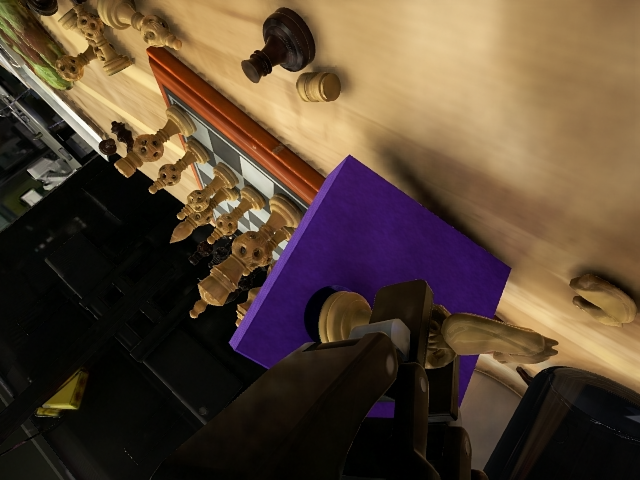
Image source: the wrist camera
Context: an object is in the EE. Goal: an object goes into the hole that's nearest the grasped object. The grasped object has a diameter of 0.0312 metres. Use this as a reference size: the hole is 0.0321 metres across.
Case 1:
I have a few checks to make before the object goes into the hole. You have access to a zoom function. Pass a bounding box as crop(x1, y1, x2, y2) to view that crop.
crop(270, 130, 620, 480)
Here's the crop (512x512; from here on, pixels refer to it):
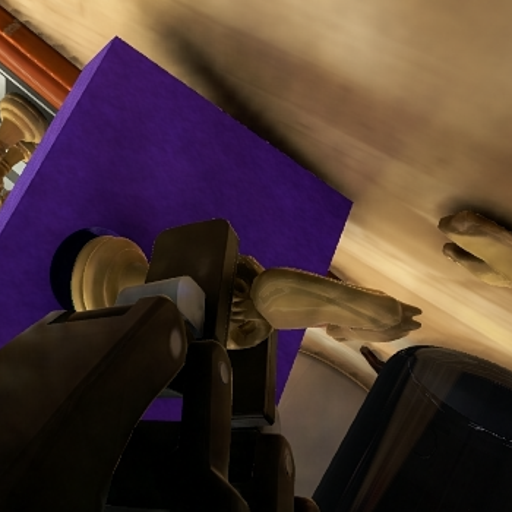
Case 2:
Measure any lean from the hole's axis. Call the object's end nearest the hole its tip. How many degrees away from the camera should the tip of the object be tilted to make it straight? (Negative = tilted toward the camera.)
26°
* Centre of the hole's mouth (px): (95, 274)
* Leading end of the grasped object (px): (103, 284)
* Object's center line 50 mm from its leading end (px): (245, 298)
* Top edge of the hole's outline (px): (100, 227)
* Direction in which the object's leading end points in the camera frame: [-0.69, 0.09, 0.72]
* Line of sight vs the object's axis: 47 degrees
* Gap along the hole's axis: 8.8 mm
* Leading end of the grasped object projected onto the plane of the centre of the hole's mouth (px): (94, 282)
